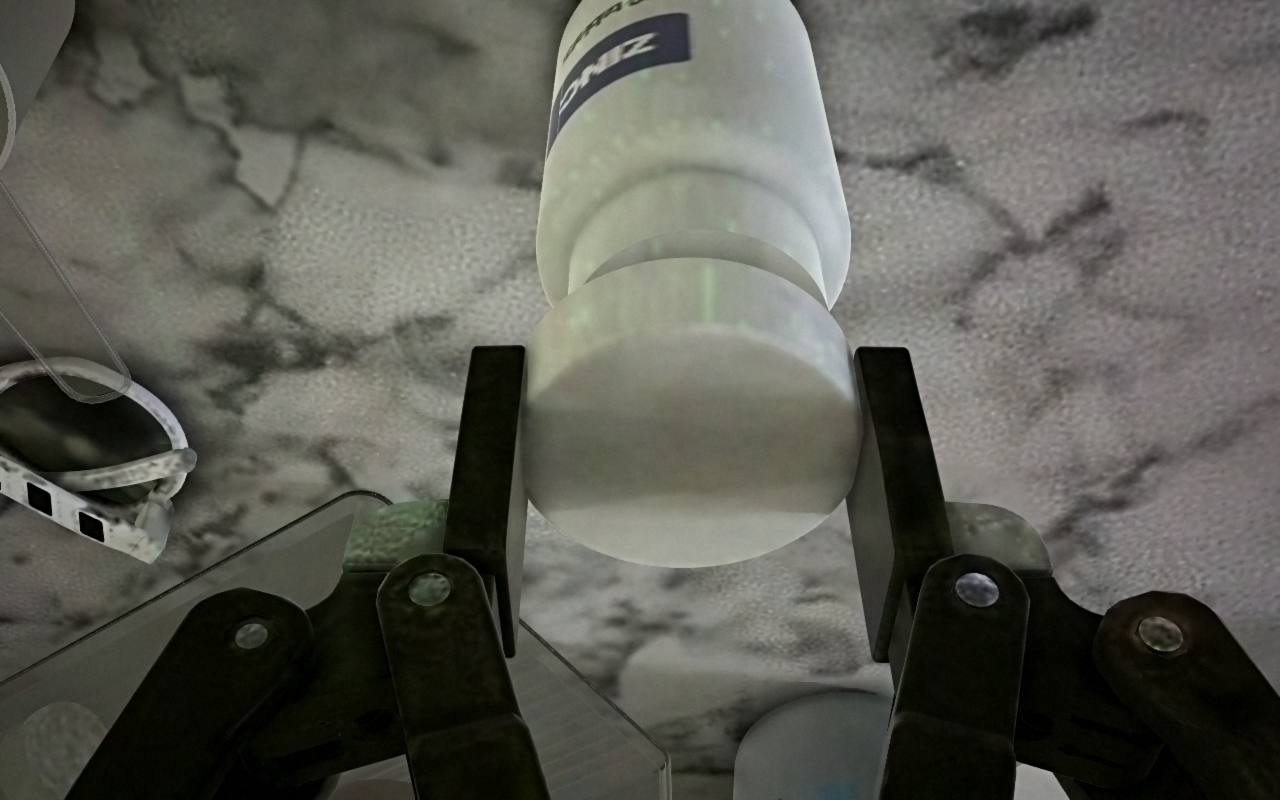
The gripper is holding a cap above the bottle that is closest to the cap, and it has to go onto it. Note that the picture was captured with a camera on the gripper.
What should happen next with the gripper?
Swing the cap's rear end 4° closer to the camera, pivoting on its leading end. Shift the cap 2.2 mm right and 5.9 mm farther from the camera. Then slide it straight on.

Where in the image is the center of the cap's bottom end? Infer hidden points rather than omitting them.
[685, 389]

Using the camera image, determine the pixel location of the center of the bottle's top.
[698, 342]

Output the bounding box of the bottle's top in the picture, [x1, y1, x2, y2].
[565, 229, 832, 441]

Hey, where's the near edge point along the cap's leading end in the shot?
[678, 255]

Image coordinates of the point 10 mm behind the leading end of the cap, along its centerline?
[687, 440]

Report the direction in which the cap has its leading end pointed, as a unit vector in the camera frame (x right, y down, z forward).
[-0.01, -0.69, 0.72]

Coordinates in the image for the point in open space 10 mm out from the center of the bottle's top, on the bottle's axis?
[700, 383]

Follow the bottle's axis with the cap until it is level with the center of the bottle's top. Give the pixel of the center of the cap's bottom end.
[682, 312]

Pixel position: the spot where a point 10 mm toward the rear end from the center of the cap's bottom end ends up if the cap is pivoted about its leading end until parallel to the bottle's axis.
[687, 436]
